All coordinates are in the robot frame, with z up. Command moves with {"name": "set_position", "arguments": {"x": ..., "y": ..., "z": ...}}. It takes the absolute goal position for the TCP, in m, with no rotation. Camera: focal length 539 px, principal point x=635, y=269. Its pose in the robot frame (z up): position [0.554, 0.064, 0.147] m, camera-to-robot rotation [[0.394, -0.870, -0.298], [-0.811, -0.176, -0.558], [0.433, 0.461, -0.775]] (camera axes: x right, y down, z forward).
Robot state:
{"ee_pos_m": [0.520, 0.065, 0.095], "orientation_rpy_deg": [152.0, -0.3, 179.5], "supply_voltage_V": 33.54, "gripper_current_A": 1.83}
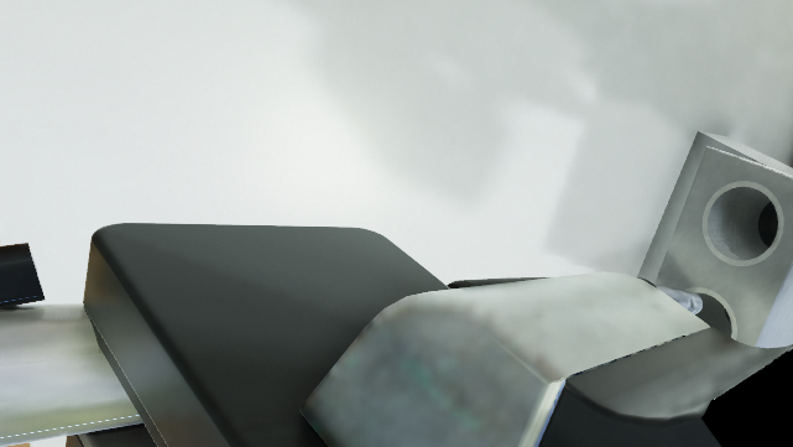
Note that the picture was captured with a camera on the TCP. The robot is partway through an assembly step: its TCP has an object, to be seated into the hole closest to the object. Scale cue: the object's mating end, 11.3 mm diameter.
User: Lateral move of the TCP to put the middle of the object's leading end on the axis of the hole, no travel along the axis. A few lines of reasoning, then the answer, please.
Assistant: Now at [0.520, 0.065, 0.095]
Move by [-0.004, -0.001, 0.003]
x: 0.520 - 0.004 = 0.516
y: 0.065 - 0.001 = 0.064
z: 0.095 + 0.003 = 0.098
So: {"name": "set_position", "arguments": {"x": 0.516, "y": 0.064, "z": 0.098}}
